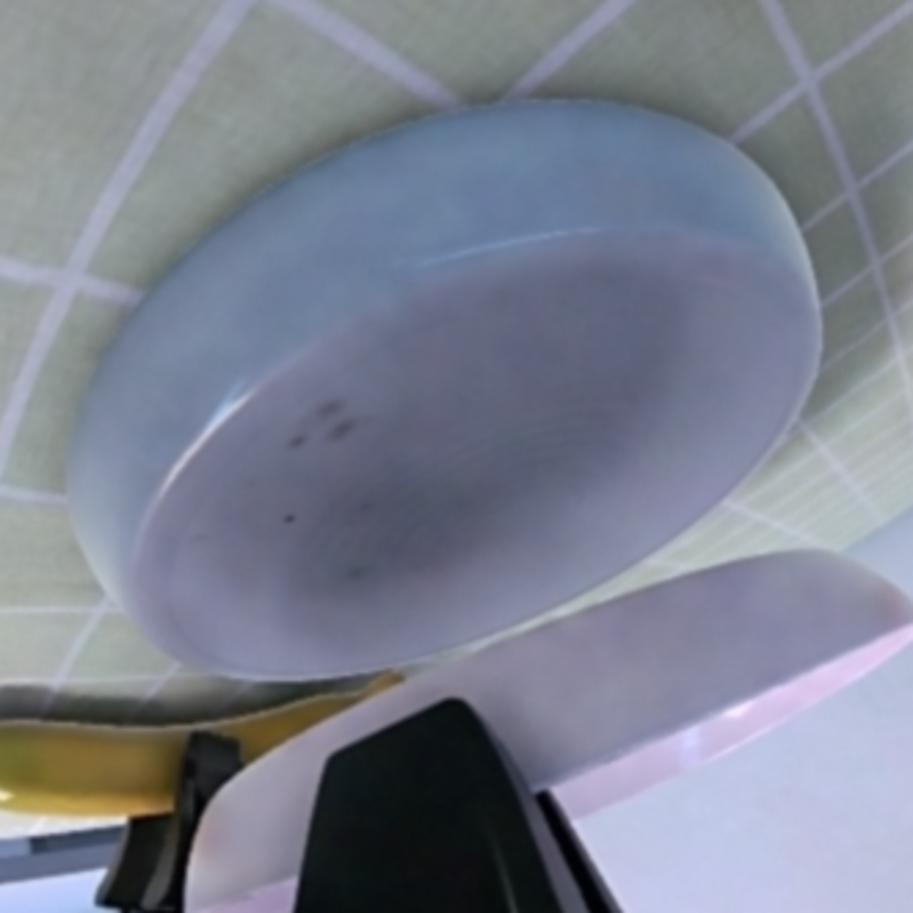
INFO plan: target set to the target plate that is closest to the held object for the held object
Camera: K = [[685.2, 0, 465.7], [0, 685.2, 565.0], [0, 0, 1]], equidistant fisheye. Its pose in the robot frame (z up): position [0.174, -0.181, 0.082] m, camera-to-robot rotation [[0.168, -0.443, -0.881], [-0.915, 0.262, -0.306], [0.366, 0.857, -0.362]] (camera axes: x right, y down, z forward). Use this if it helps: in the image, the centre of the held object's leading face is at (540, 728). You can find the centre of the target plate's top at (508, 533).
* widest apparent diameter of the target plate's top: 748 px
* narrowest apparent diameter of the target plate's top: 347 px
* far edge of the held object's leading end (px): (562, 761)
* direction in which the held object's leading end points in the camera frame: [-0.34, -0.84, 0.42]
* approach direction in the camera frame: [-0.37, -0.86, 0.36]
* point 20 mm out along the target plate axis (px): (543, 611)
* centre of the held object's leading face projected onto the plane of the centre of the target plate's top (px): (480, 588)

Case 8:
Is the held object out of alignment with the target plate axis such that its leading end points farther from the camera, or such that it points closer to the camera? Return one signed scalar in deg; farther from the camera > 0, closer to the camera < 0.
3.7

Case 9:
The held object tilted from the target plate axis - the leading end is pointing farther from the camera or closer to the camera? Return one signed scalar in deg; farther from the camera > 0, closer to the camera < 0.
3.7

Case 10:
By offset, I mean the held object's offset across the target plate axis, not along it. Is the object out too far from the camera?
Yes

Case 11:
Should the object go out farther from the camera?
No

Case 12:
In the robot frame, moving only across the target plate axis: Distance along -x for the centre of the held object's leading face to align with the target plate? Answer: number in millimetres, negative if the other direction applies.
-29.5

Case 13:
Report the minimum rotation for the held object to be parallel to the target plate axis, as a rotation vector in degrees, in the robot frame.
[2, -3, 0]

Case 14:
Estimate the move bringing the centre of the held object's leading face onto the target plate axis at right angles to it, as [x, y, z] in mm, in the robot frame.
[29.5, -1.0, 0.0]

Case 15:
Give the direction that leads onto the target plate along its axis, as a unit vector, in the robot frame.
[0.00, 0.00, -1.00]

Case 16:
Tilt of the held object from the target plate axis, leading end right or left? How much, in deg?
right, 0.8°

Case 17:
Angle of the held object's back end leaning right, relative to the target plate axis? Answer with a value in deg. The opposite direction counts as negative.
-0.8
